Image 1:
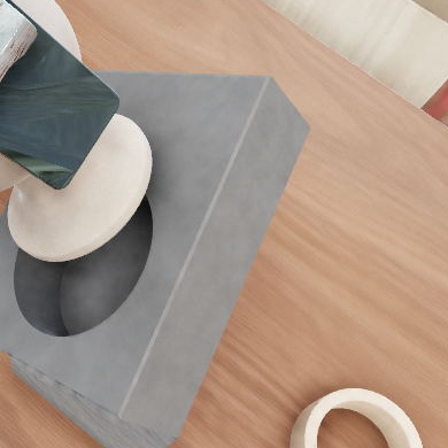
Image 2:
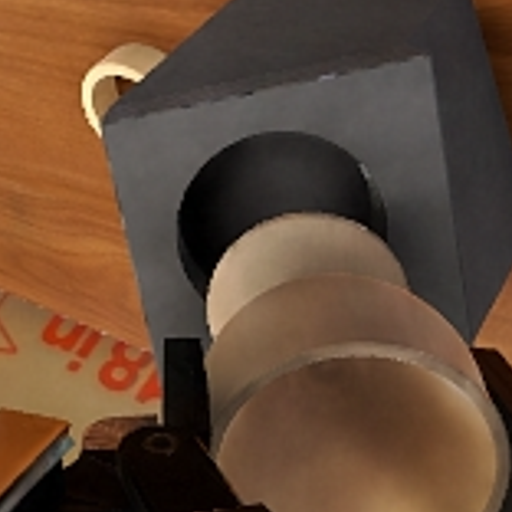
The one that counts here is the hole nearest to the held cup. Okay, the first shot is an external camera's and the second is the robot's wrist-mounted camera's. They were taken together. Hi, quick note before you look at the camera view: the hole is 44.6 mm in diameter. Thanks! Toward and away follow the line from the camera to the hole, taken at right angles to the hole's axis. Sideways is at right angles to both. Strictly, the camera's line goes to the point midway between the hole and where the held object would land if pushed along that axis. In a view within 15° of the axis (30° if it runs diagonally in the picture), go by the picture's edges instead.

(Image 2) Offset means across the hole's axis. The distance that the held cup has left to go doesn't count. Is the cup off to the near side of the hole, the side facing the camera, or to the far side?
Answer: far
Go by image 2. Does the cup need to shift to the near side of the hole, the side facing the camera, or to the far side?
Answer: near
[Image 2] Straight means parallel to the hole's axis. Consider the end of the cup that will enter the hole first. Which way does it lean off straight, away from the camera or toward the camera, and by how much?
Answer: Toward the camera, 7°
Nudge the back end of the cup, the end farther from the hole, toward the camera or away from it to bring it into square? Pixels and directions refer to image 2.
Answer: Toward the camera
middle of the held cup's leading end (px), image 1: (82, 190)
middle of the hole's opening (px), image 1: (78, 250)
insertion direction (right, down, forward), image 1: [0.62, 0.37, 0.70]
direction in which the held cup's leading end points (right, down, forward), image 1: [0.56, 0.47, 0.68]
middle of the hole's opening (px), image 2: (281, 234)
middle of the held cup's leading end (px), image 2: (305, 300)
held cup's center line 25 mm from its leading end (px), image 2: (322, 363)
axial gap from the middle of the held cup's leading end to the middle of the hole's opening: 5.2 mm
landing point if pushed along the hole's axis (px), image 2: (302, 292)
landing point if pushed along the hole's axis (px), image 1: (95, 199)
